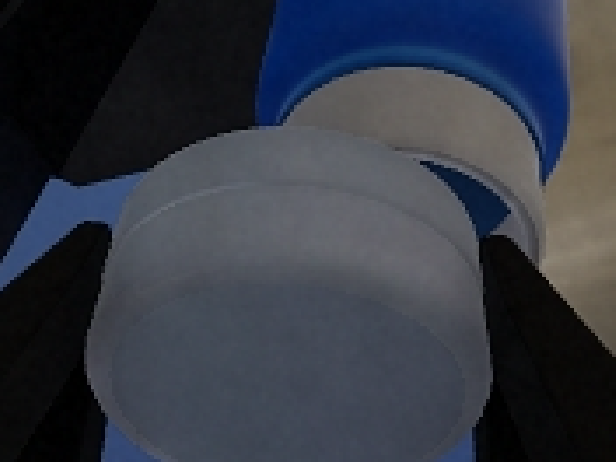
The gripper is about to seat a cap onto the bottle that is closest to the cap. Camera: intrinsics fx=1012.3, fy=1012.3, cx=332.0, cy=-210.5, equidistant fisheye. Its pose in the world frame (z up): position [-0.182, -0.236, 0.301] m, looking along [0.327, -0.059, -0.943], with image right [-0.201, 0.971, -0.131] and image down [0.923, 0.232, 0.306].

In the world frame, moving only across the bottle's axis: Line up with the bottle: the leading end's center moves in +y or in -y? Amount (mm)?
+y, 11 mm
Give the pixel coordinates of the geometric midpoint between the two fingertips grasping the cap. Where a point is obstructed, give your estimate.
x=294, y=272
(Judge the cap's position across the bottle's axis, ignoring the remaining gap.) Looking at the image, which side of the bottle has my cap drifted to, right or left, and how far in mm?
Left, 11 mm
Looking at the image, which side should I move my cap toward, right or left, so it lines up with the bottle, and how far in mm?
Right, 11 mm
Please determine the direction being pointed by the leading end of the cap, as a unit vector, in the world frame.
[0.02, -0.11, -0.99]
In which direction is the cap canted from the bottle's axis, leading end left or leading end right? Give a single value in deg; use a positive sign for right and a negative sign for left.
-6
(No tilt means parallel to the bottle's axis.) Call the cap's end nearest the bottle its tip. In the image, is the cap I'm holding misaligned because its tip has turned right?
No
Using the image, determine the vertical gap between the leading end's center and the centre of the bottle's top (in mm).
5 mm
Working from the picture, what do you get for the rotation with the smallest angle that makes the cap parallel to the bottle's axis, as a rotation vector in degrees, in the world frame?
[6, 1, 0]
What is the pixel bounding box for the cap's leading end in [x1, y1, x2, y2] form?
[117, 122, 478, 372]
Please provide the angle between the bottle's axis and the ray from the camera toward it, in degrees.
44°
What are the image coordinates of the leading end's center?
x=296, y=262
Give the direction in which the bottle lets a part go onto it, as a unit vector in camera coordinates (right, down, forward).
[0.13, -0.31, 0.94]
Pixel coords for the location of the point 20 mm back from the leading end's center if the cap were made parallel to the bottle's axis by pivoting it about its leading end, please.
x=264, y=396
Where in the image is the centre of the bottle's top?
x=396, y=255
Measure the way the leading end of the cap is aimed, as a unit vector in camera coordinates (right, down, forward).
[0.02, -0.31, 0.95]
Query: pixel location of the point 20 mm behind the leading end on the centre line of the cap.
x=286, y=399
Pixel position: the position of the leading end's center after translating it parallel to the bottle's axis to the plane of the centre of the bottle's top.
x=303, y=232
